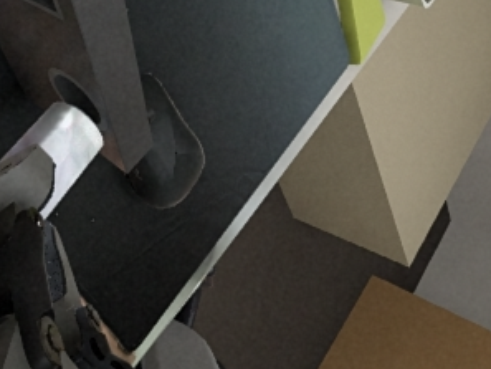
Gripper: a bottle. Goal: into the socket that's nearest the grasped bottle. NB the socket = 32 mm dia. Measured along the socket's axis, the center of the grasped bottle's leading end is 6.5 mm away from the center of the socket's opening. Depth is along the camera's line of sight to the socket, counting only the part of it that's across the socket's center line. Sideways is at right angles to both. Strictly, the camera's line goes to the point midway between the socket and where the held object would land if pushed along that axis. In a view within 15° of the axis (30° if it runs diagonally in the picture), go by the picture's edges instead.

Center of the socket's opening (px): (76, 99)
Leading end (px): (79, 121)
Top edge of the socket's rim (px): (53, 76)
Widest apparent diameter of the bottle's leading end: 59 px
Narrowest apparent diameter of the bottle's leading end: 23 px
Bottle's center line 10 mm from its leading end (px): (66, 136)
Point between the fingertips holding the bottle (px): (8, 196)
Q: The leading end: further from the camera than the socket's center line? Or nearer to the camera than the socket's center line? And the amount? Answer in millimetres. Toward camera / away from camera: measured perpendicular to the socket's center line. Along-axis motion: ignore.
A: Can't tell exactly from this view: probably between 8.0 mm nearer and 4.0 mm further. A closer look or another angle would help.
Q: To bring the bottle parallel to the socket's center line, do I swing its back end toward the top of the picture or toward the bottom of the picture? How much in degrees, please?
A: Up, 4 deg
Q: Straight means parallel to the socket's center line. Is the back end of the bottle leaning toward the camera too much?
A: Yes
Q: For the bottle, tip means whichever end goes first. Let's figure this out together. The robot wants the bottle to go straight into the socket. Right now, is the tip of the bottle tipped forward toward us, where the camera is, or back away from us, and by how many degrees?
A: Back away from us, 8 degrees.
